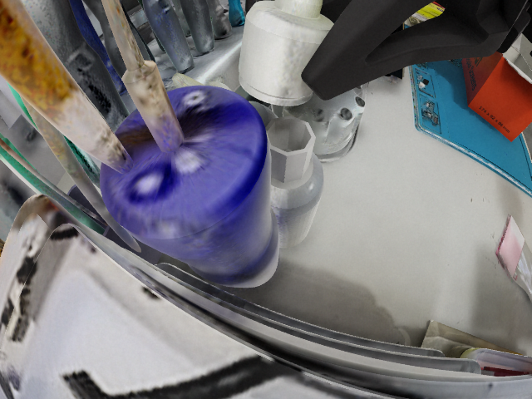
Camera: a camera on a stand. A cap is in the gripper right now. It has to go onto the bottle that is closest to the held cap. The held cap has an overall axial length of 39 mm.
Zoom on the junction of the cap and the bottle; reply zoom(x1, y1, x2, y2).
zoom(140, 0, 370, 230)
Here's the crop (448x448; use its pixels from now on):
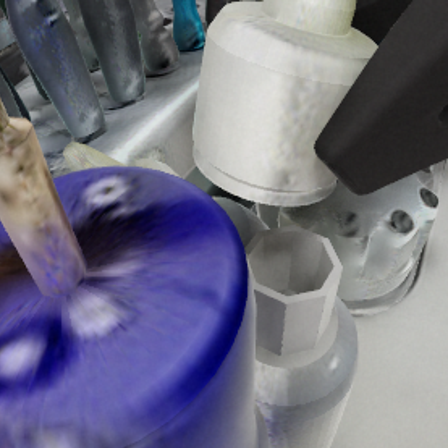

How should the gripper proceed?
Swing the cap's tail end 12° left and 4° toward the camera, pivoting on its bottom. Shift the cap 4.7 mm right and 3.8 mm toward the camera. Then push it straight on.

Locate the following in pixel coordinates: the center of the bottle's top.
x=291, y=261

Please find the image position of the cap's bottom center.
x=267, y=158

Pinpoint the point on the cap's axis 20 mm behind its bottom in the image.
x=303, y=36

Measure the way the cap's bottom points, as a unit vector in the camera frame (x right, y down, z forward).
[-0.19, 0.45, 0.87]

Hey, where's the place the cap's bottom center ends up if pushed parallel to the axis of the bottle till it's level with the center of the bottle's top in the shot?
x=265, y=243
